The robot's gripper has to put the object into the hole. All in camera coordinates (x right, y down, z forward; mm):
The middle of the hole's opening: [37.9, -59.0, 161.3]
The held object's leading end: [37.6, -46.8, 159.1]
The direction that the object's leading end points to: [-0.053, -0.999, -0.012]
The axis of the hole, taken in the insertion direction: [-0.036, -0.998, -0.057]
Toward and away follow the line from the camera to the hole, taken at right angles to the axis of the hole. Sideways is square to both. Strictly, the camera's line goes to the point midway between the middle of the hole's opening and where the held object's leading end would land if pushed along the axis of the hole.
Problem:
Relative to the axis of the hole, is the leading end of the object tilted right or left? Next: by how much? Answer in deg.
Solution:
1.5° left

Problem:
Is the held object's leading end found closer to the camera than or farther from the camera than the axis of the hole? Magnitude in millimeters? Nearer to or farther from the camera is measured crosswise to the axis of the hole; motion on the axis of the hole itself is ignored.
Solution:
3.0 mm closer

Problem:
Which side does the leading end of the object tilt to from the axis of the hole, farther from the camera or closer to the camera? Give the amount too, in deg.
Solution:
2.2° farther
